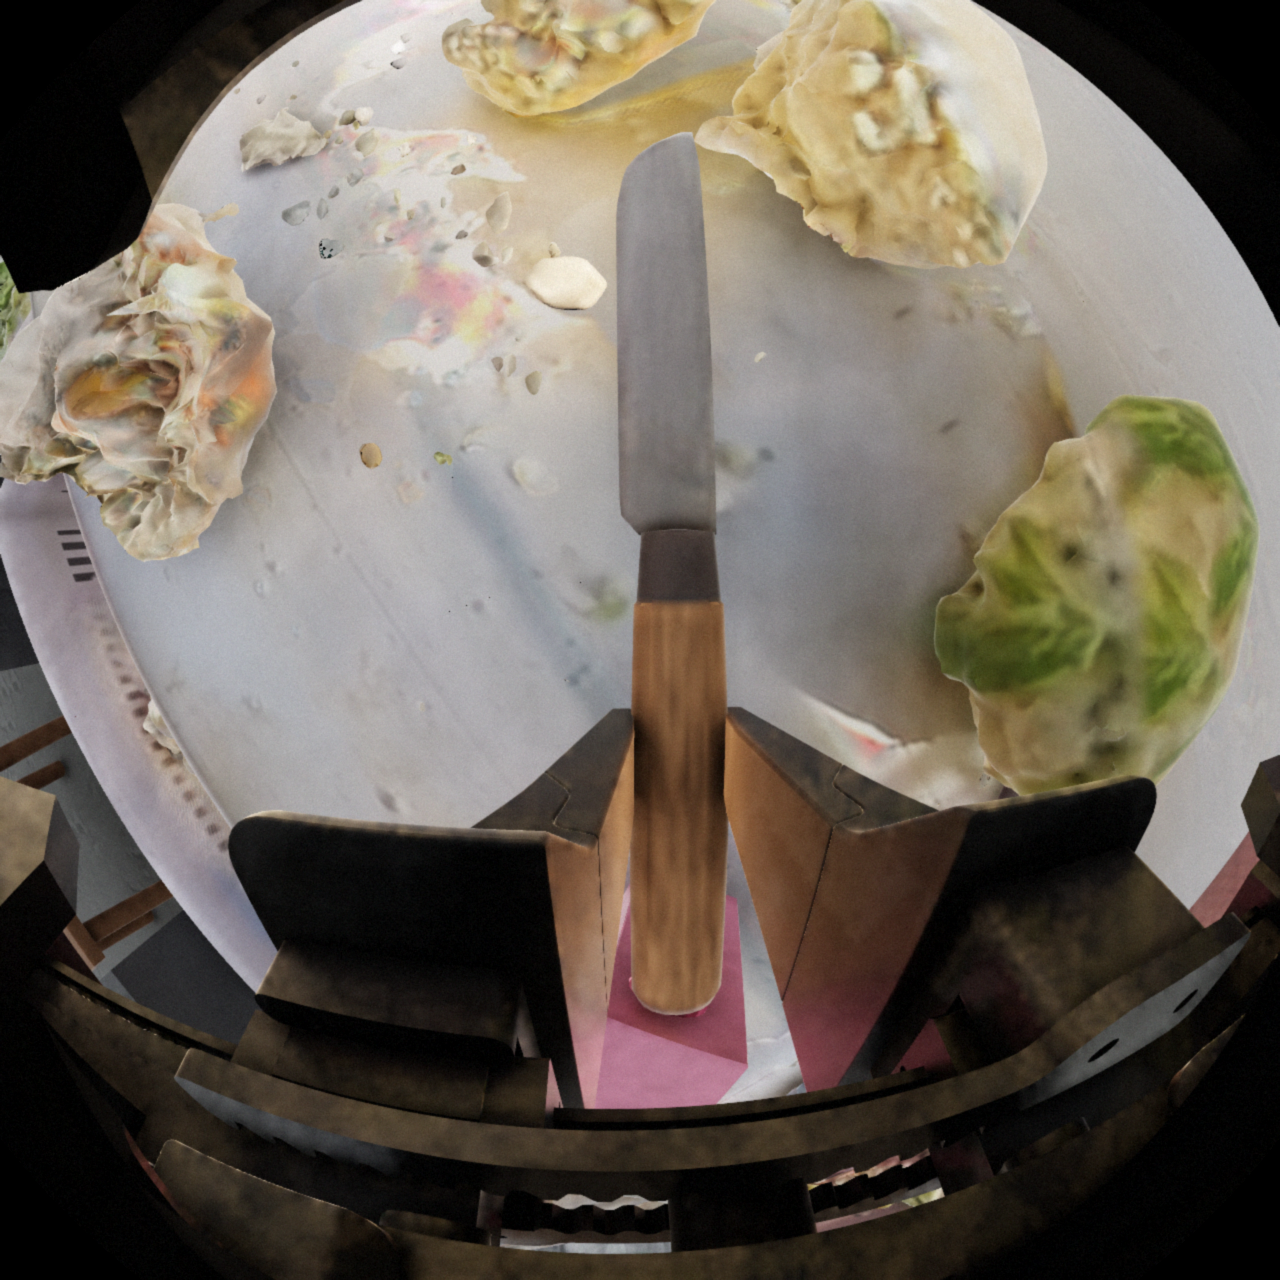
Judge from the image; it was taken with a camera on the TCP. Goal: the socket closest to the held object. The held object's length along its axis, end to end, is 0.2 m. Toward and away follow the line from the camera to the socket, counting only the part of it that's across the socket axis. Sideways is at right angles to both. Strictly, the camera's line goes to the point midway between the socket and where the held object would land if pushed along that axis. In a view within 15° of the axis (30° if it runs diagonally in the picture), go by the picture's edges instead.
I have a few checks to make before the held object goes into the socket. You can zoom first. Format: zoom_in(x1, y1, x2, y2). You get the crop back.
zoom_in(560, 720, 980, 1140)
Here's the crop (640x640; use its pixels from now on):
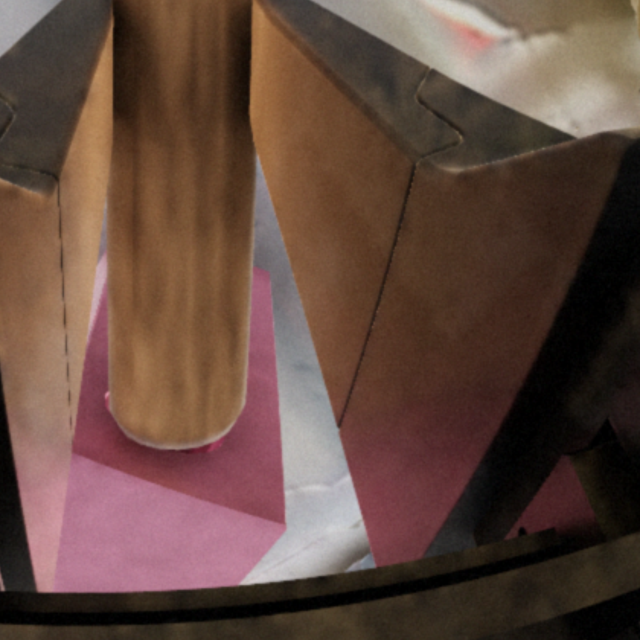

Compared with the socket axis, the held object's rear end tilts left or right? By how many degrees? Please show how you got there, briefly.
Leading end at (176, 425)
50 mm back along its center line: (179, 164)
If it were straight, that would be at (325, 177)
The difference has a component of 129.9 px left
At about 7.2 px/mm, that's 129.9 / 7.2 = 18.0 mm
Its rear end leans asin(18.0 / 50) = 21° that way, so its leading end points right
Final answer: left, 21°

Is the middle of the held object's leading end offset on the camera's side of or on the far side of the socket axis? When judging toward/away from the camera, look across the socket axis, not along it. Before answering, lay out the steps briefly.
Leading end at (176, 425), socket at (165, 417)
Gap along the axis ≈ 4.7 mm
Pushed straight in, it lands at (164, 443)
Its miss has a component of 23.1 px towards the camera
Scale that way ≈ 3.5 px/mm
Offset = 23.1 / 3.5 = 6.6 mm
Final answer: camera's side

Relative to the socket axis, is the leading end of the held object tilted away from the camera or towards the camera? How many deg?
away, 13°
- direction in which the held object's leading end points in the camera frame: [0.02, 0.99, 0.15]
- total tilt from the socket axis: 25°
